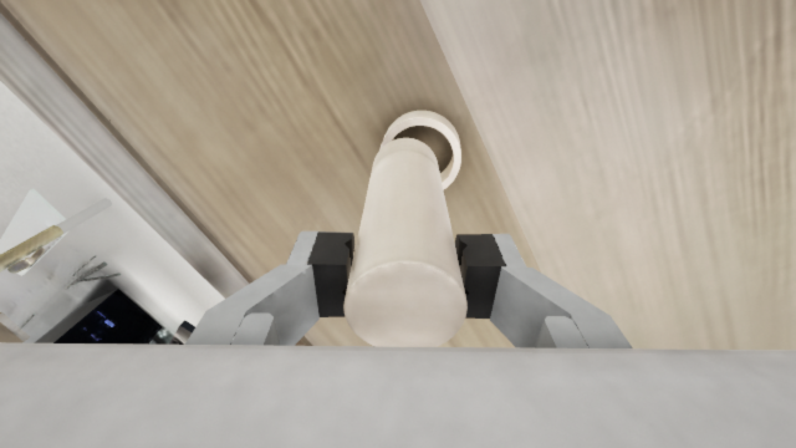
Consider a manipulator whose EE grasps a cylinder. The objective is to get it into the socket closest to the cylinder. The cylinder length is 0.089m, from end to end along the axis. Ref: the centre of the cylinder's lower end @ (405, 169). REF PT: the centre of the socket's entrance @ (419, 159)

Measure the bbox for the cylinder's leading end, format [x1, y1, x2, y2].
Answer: [373, 137, 437, 198]
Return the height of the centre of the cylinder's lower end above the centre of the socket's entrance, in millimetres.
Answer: 15.1 mm
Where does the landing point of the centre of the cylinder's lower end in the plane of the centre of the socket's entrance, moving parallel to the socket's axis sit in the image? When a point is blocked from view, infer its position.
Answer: (408, 157)
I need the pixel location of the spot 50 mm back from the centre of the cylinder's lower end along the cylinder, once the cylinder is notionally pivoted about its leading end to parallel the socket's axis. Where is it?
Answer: (390, 226)
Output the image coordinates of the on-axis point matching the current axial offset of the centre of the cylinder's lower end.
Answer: (417, 171)
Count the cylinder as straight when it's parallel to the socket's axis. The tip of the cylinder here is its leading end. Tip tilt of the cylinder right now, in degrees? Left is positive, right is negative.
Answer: +6°
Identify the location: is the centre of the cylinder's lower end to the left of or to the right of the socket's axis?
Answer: left
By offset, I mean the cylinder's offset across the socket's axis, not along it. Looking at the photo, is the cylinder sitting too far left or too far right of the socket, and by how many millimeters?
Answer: Too far left, 5.8 mm
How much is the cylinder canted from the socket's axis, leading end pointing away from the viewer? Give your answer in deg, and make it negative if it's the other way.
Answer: 1
